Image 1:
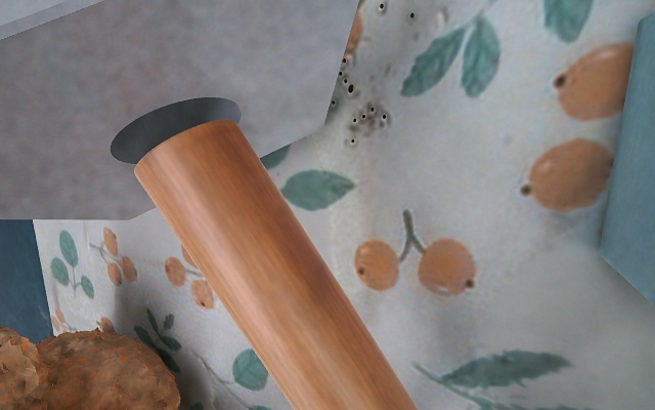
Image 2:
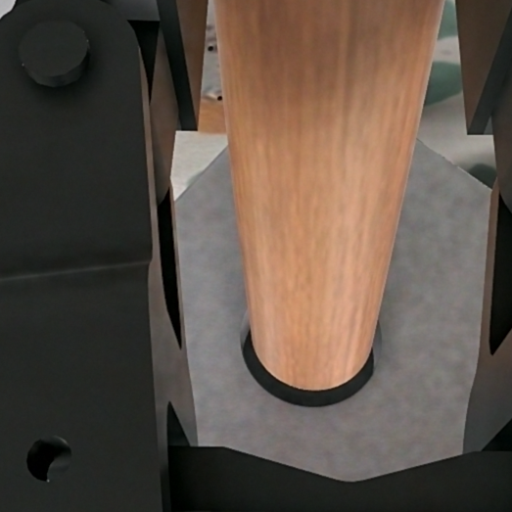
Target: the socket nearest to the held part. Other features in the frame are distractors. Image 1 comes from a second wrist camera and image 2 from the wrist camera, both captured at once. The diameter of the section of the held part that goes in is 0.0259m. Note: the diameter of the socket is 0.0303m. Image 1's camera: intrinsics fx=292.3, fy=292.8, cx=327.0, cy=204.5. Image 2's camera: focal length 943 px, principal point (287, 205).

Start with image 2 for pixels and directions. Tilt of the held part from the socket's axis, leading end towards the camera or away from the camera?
towards
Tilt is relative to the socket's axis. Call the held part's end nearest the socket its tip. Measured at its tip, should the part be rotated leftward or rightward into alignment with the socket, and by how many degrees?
Leftward, 2°
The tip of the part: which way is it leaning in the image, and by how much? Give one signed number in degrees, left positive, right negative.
-2°
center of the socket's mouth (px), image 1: (182, 134)
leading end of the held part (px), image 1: (188, 148)
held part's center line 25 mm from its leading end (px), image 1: (246, 235)
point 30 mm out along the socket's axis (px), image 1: (239, 244)
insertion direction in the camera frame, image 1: [-0.46, -0.89, 0.00]
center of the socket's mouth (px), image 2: (311, 337)
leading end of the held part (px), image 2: (312, 333)
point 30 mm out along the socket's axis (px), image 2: (317, 290)
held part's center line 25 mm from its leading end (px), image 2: (315, 278)
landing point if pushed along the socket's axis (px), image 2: (311, 338)
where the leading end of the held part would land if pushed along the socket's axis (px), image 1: (181, 134)
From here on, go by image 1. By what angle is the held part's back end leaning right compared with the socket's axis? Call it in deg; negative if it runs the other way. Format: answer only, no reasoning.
6
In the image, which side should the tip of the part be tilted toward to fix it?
Right
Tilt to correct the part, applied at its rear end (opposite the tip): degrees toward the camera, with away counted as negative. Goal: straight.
4°
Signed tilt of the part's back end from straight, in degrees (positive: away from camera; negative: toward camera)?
+4°
